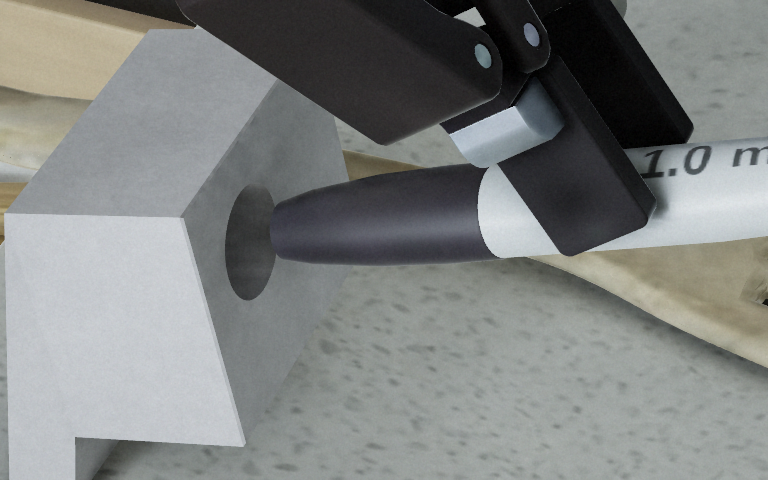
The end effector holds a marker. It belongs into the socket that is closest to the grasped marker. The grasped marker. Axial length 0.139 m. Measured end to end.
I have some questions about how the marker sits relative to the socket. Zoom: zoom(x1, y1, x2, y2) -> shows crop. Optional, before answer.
zoom(110, 50, 540, 480)
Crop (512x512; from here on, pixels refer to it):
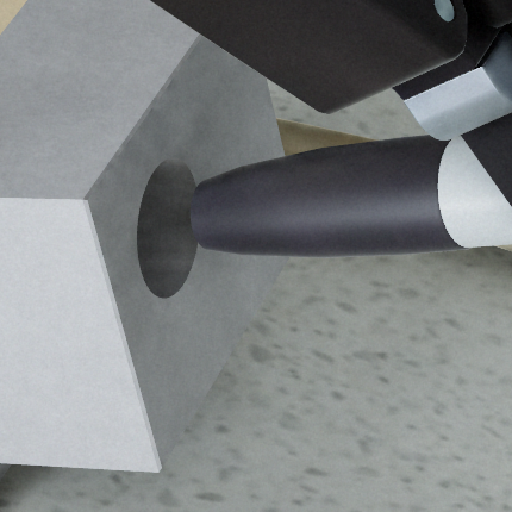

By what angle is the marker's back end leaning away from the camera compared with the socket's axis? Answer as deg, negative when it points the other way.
-6.1

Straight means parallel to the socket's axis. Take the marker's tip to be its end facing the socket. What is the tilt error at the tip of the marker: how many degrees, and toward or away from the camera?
6.1° away from the camera

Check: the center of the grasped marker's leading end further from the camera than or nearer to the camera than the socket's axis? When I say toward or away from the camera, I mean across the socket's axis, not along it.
Nearer

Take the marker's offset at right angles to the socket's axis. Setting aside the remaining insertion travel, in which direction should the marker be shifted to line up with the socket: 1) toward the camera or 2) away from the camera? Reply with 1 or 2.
2

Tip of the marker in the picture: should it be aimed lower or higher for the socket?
higher

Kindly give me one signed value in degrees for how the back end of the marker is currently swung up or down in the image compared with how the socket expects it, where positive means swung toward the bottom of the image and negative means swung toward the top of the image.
-6.1°

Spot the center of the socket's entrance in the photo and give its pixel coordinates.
x=169, y=227

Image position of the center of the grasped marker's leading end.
x=207, y=214

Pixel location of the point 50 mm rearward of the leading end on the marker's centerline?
x=457, y=190

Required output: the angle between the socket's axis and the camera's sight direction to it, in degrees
64.6°

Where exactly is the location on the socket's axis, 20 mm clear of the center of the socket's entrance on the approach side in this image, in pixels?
x=270, y=230

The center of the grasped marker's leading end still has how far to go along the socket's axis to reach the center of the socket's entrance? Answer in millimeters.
9.2 mm

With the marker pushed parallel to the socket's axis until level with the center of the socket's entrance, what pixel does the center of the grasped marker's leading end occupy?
x=161, y=213
